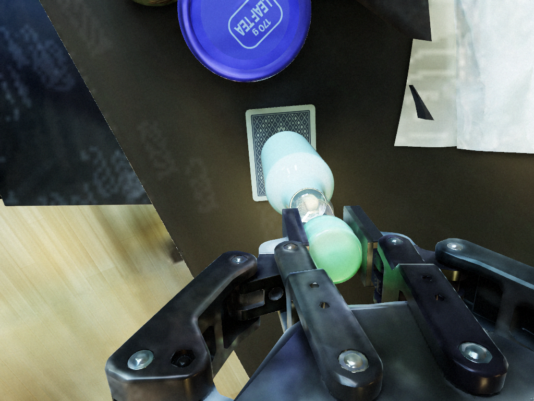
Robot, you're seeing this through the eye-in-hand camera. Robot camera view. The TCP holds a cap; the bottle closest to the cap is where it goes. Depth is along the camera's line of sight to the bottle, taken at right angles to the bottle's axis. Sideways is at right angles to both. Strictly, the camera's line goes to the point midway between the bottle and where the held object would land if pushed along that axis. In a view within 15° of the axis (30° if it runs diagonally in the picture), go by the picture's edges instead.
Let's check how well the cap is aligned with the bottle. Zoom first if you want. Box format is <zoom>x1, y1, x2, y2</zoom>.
<zoom>260, 210, 370, 320</zoom>
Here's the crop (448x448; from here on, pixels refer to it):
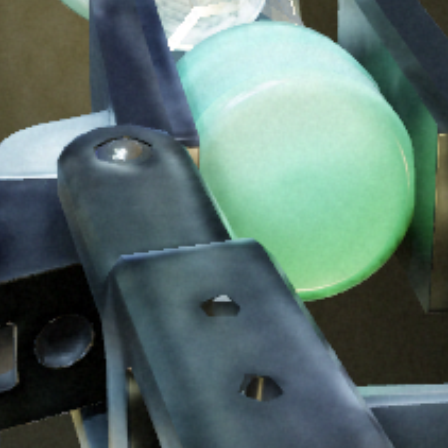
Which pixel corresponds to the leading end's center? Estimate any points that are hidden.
[262, 129]
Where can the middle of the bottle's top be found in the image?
[234, 71]
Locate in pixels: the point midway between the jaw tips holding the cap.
[243, 67]
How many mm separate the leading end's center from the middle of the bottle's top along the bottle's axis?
19.5 mm
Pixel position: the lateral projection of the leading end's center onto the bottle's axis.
[266, 144]
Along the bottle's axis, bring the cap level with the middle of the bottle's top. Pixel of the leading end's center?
[231, 58]
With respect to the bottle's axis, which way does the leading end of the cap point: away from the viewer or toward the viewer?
Away
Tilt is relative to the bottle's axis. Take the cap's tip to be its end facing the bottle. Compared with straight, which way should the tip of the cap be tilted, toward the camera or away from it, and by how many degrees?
Toward the camera, 9°
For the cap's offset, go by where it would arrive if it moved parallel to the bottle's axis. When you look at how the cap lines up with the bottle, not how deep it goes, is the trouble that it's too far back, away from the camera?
No
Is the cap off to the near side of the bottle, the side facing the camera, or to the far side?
near
